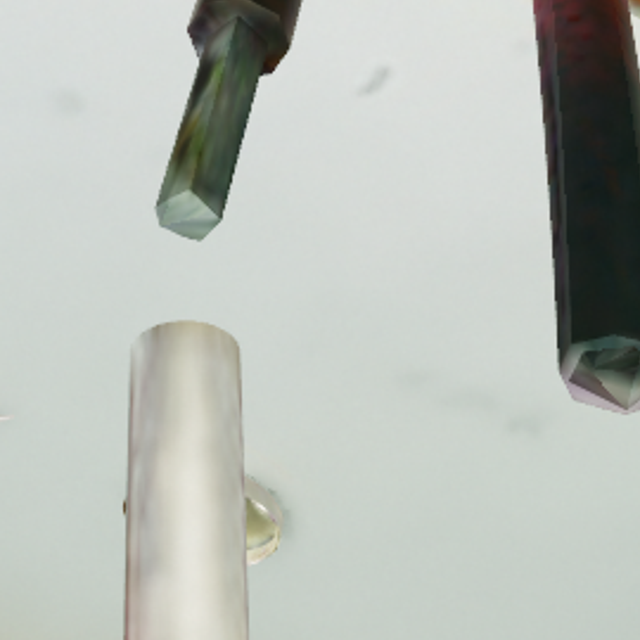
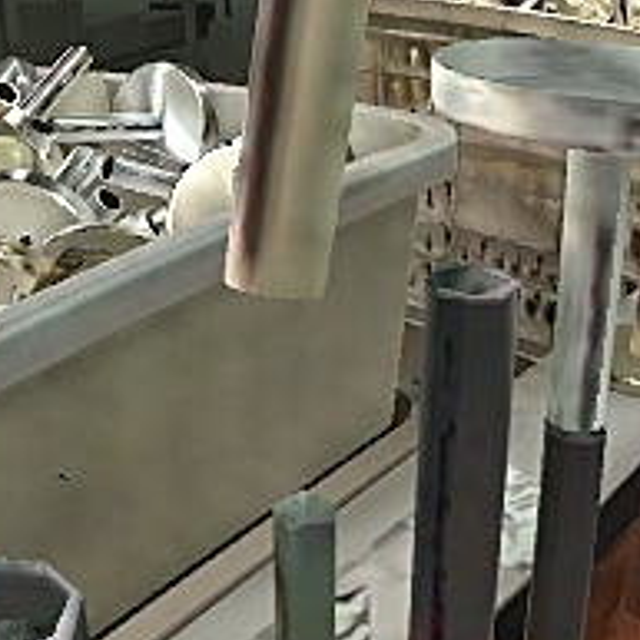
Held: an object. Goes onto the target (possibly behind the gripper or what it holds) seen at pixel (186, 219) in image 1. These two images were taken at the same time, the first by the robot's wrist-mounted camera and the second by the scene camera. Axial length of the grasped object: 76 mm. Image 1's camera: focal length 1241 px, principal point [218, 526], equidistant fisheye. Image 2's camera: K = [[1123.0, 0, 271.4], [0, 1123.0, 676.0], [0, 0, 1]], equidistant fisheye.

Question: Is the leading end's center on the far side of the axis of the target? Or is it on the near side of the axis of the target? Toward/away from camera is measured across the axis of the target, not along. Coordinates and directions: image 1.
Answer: Near side

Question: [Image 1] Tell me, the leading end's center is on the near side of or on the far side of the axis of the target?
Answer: Near side

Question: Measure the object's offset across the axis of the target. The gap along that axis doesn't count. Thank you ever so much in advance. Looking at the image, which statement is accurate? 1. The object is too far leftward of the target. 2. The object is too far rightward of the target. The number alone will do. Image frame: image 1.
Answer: 2

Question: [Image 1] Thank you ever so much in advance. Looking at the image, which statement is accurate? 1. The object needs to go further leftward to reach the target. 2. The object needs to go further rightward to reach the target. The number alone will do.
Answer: 1

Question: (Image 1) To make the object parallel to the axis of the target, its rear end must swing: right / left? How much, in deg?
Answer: Left, 13 degrees

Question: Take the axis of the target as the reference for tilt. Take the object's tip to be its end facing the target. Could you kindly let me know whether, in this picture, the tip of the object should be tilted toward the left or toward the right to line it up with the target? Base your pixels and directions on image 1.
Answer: The tip should be tilted toward the right.
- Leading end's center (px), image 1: [185, 353]
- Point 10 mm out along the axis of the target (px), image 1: [168, 274]
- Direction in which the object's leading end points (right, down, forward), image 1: [-0.02, -0.88, 0.47]
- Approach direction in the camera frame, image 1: [0.20, -0.83, 0.52]
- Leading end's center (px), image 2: [274, 285]
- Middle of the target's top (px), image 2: [304, 506]
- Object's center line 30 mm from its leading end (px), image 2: [308, 43]
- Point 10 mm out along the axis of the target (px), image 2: [304, 440]
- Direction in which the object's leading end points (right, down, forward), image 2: [-0.13, 0.83, 0.54]
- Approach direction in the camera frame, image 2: [0.03, 0.73, 0.68]
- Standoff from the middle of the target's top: 27.3 mm
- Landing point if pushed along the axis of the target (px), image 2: [280, 473]
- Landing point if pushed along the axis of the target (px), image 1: [232, 191]

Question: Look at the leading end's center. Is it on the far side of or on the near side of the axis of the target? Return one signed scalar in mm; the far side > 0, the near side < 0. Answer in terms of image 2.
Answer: 8.2

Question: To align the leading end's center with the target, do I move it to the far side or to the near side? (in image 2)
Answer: Near side
